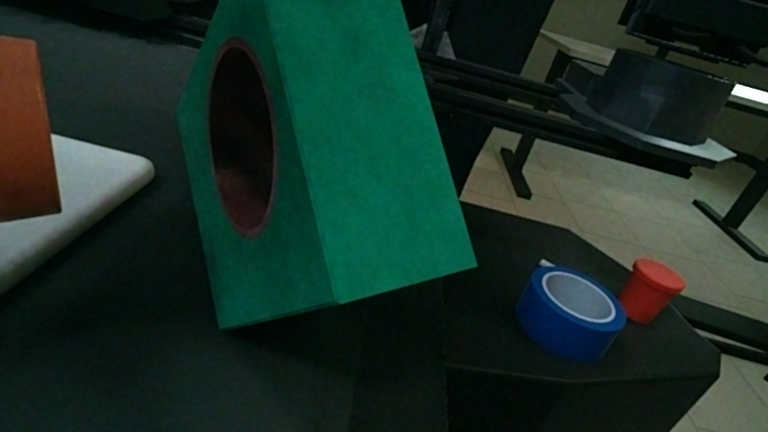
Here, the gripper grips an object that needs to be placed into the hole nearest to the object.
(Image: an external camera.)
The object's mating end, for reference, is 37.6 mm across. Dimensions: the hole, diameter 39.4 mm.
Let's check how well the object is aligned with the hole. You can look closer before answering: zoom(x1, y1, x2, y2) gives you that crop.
zoom(0, 0, 410, 410)
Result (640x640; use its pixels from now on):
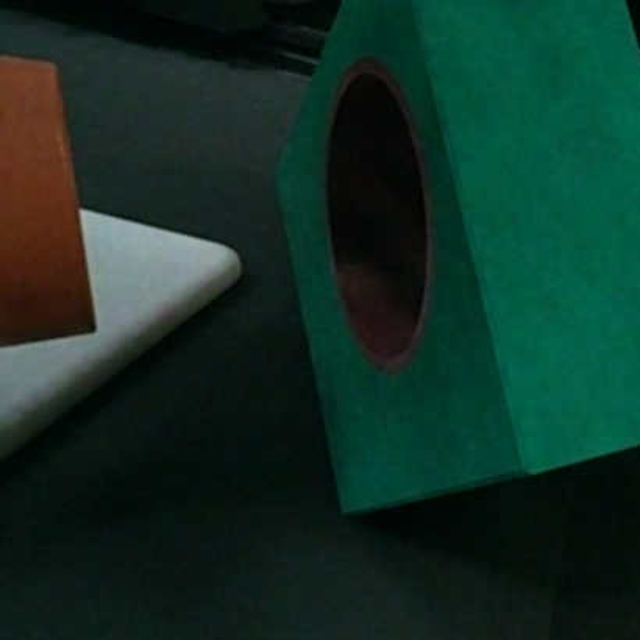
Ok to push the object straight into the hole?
No. Move the object 2.9 mm toward the bottom of the picture and 16.7 mm to the near side. Then push it straight in.
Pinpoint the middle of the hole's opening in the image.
(370, 221)
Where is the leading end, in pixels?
(78, 203)
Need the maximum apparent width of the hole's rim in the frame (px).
288
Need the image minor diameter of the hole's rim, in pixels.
97
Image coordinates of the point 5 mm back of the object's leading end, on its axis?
(29, 203)
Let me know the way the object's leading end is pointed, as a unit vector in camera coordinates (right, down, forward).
[0.81, -0.12, 0.58]
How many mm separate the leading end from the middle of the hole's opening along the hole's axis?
32.5 mm
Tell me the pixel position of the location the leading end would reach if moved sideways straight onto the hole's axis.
(84, 227)
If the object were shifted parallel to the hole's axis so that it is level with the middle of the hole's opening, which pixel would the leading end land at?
(332, 202)
